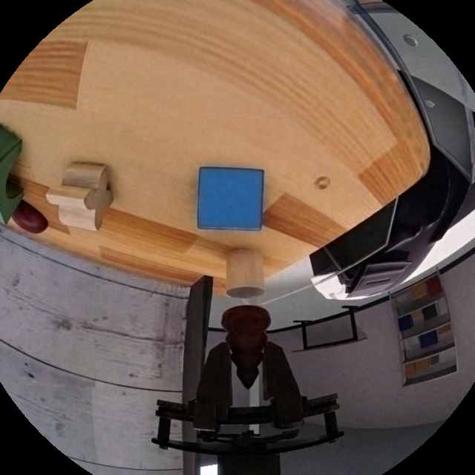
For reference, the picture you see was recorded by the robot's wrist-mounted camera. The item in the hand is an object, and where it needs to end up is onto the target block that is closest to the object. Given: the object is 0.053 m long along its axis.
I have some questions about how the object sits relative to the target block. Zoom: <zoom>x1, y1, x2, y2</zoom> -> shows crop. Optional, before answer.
<zoom>160, 250, 320, 410</zoom>
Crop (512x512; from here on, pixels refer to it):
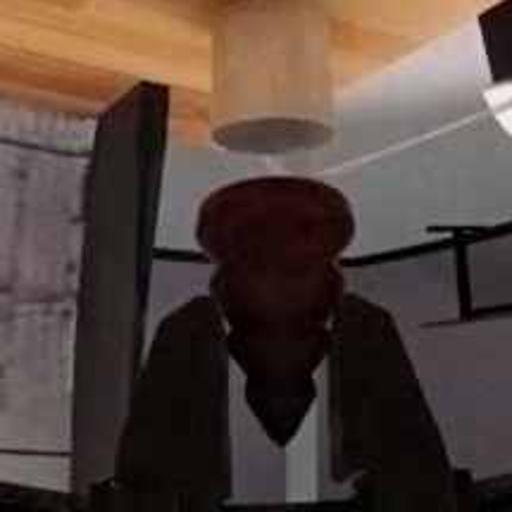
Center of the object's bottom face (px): [274, 201]
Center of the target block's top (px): [273, 139]
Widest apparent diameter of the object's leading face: 140 px
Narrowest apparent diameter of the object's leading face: 56 px
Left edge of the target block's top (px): [209, 140]
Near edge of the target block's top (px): [272, 118]
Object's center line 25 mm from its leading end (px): [277, 312]
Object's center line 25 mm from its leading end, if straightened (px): [276, 315]
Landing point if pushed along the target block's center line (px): [272, 136]
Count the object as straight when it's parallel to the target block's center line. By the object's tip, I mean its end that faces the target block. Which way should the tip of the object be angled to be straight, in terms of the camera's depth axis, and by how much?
Toward the camera, 13°
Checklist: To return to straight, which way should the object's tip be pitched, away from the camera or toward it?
The tip should be pitched 13° toward the camera.
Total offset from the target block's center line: 2.3 mm
